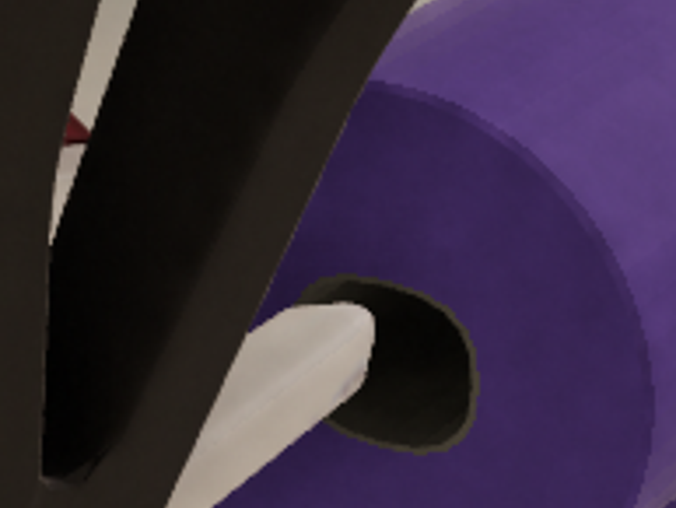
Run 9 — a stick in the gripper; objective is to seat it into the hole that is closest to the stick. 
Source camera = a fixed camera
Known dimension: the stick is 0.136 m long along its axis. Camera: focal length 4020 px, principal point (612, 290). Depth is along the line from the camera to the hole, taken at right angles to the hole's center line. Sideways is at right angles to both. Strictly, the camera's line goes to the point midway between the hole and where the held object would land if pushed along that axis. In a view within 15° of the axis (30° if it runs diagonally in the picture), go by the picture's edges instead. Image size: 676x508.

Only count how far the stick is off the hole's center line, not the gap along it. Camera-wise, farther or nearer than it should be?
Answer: Nearer
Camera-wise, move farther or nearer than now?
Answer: Farther
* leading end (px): (354, 325)
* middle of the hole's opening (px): (383, 364)
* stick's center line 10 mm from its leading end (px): (259, 395)
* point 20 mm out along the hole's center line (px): (198, 494)
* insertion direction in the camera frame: [0.43, -0.32, 0.84]
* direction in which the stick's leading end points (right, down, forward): [0.43, -0.35, 0.83]
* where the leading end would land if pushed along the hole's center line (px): (439, 267)
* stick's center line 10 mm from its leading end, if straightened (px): (259, 389)
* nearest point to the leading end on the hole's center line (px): (297, 425)
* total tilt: 2°
